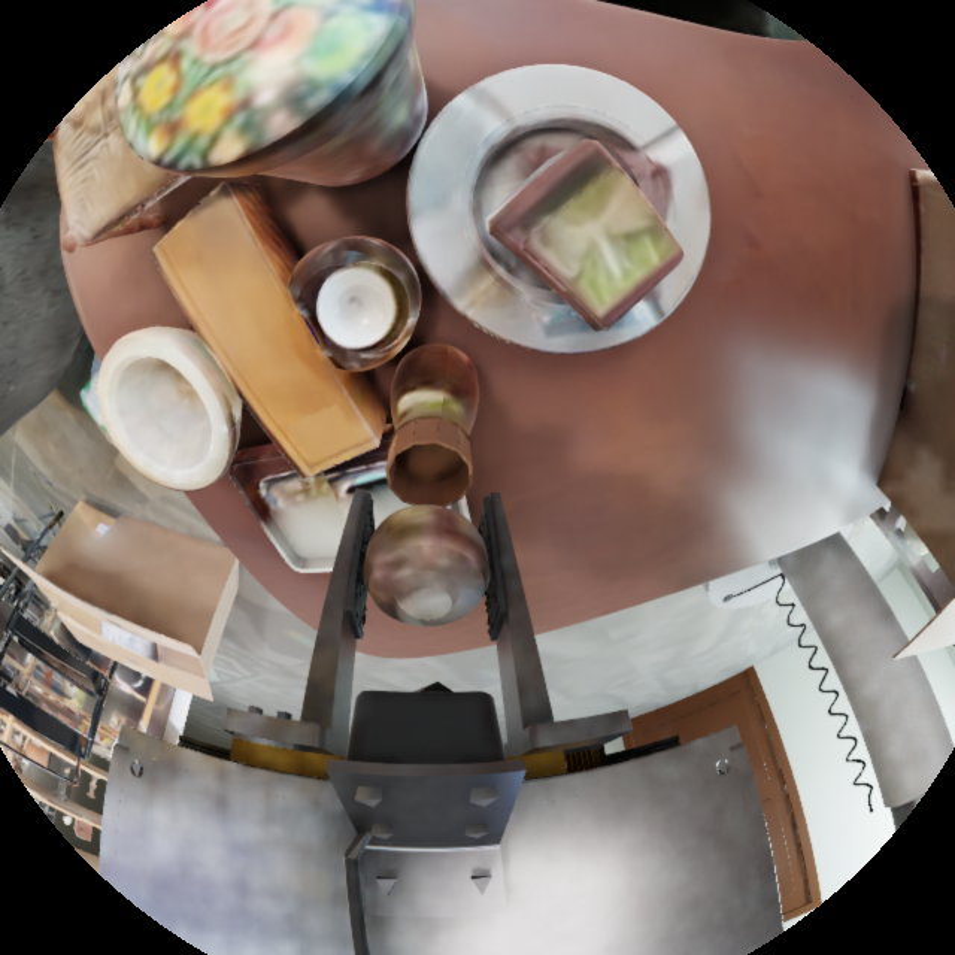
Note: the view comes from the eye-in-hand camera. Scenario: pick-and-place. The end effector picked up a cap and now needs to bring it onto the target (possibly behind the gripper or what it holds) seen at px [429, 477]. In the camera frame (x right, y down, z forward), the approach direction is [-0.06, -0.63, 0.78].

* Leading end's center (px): [426, 551]
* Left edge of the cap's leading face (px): [370, 549]
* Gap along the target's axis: 34 mm
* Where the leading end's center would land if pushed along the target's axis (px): [429, 491]
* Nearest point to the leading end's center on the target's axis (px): [426, 537]
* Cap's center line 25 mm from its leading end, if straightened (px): [424, 610]
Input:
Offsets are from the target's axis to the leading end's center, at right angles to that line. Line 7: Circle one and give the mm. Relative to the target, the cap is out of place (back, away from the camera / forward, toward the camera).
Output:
Back, away from the camera, 8 mm
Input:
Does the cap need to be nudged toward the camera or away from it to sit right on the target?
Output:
Toward it
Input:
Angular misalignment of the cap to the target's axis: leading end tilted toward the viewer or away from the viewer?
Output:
Away
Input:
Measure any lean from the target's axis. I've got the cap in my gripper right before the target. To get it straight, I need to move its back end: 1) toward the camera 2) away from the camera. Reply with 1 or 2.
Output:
2
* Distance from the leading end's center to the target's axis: 8 mm
